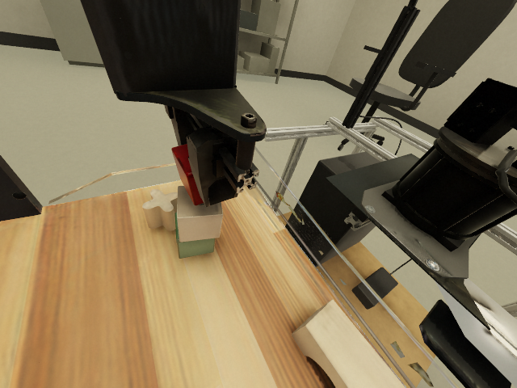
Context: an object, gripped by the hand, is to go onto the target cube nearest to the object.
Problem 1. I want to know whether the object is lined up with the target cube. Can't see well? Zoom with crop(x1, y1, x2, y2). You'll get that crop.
crop(170, 150, 270, 250)
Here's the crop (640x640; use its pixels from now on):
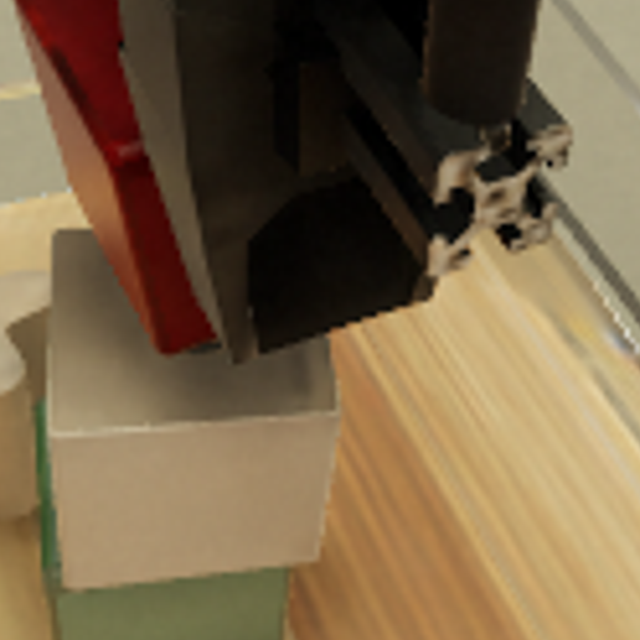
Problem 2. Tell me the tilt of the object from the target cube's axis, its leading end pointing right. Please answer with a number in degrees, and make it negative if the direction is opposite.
+8.2
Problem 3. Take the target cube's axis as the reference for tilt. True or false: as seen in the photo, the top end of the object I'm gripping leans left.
True
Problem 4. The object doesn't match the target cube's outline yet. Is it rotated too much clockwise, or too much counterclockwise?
It's rotated too much counterclockwise.
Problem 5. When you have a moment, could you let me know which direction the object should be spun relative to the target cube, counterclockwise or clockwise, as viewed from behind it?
Clockwise
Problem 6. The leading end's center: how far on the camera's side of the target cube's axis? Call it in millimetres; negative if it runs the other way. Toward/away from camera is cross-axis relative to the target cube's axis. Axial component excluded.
-8.7
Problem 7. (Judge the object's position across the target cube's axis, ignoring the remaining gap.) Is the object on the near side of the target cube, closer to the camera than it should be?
No
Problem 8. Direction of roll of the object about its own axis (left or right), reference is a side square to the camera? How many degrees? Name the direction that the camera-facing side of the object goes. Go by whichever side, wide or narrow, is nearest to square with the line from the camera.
Right, 16.1°
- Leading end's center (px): (244, 226)
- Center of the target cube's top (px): (191, 315)
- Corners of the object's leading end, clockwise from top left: (70, 189), (313, 109), (422, 264), (161, 369)
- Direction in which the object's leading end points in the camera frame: [-0.09, 0.65, 0.75]
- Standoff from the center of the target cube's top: 5.4 mm
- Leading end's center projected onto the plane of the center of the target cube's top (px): (243, 261)
